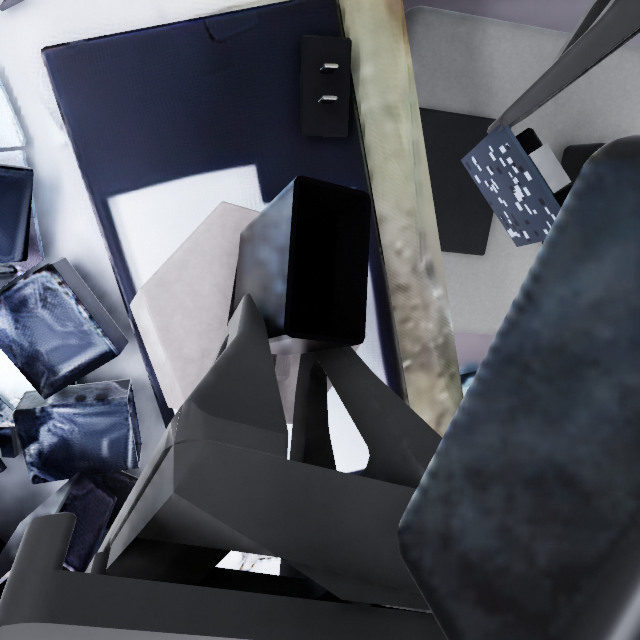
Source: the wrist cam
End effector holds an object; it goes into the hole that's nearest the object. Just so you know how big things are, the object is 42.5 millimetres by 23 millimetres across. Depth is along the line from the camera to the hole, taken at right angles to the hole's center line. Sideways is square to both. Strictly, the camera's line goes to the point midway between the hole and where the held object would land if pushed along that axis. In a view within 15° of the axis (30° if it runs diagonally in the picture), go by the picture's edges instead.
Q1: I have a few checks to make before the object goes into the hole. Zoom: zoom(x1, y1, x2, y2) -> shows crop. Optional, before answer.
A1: zoom(100, 150, 440, 490)
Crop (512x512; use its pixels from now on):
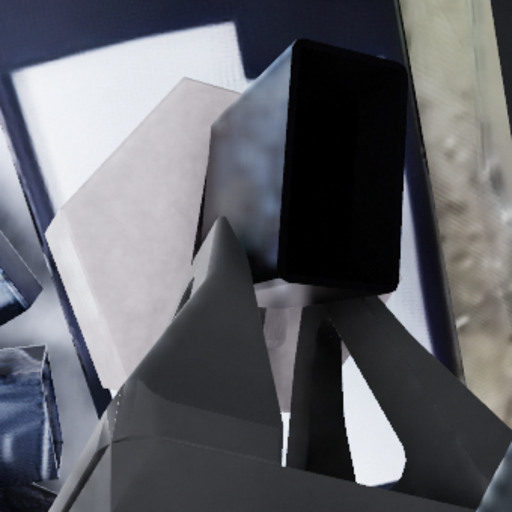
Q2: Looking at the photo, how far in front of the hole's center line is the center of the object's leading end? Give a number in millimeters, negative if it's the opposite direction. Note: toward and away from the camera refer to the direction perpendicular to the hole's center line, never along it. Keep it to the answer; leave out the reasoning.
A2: -3.4
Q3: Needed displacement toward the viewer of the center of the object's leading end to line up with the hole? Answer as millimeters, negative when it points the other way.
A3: 3.4
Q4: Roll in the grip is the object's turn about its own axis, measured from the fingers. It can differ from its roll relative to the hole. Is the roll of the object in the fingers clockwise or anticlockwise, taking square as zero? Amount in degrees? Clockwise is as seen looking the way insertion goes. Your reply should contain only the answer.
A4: Anticlockwise, 11°
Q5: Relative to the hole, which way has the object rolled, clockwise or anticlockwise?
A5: Anticlockwise
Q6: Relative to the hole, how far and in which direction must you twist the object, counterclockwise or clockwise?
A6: Twist it 4° clockwise.
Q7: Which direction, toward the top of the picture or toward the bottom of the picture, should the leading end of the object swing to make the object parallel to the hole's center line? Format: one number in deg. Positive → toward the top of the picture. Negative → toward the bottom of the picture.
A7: 0
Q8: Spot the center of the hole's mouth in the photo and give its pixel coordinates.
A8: [247, 247]
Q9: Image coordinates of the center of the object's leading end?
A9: [251, 215]
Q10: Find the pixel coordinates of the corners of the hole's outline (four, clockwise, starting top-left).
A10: [210, 143], [308, 168], [284, 349], [179, 333]
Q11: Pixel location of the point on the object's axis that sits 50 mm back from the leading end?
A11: [343, 167]
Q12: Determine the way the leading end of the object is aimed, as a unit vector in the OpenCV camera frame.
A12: [-0.42, 0.12, 0.90]
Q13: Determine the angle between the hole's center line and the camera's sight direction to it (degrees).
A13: 20°
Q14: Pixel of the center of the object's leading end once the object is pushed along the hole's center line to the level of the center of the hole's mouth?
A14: [248, 216]
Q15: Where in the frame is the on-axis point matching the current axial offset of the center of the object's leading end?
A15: [249, 246]
